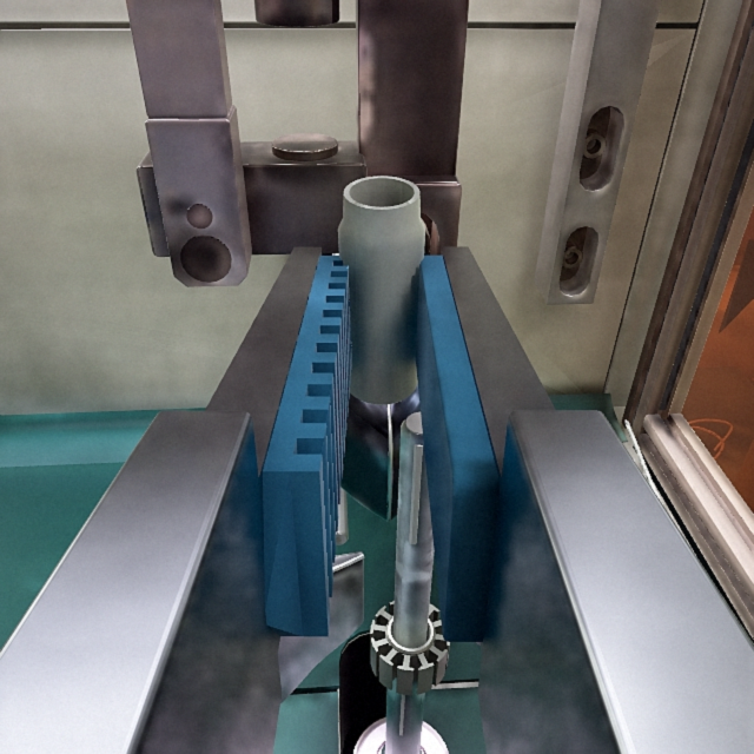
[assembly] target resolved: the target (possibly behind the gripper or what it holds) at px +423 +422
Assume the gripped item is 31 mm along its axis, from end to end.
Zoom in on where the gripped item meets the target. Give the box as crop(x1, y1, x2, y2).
crop(140, 130, 580, 570)
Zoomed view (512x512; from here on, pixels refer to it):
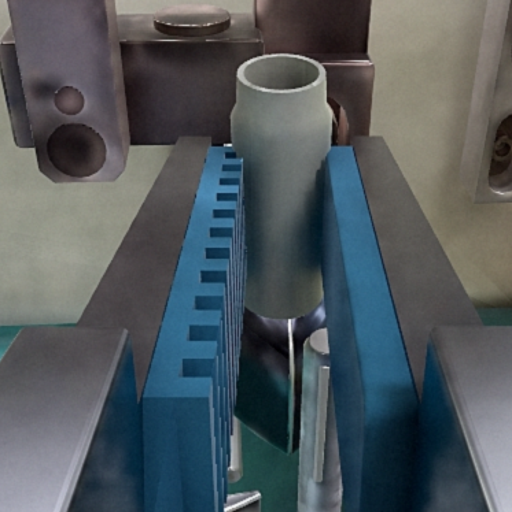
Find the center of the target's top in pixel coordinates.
(329, 340)
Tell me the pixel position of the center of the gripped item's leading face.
(280, 293)
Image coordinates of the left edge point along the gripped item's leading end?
(238, 291)
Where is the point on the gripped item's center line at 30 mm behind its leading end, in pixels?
(281, 77)
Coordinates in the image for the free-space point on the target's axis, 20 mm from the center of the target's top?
(337, 219)
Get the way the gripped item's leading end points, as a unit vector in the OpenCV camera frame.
[0.00, 0.76, 0.65]
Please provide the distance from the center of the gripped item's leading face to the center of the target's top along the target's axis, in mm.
11.5 mm
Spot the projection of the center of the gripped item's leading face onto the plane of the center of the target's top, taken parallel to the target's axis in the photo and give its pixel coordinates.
(279, 360)
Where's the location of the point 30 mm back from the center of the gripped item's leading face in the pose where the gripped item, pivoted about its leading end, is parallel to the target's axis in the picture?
(284, 66)
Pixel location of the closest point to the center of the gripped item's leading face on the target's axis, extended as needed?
(333, 274)
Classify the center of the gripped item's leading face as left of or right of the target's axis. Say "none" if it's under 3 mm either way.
left
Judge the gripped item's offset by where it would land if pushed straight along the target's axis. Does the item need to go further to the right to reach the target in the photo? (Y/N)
Y
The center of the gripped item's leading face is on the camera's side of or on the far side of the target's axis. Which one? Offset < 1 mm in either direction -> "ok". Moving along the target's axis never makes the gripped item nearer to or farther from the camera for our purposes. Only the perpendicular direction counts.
camera's side
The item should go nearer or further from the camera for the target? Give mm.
Further, 4.9 mm.
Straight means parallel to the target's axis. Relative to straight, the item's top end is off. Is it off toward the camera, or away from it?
toward
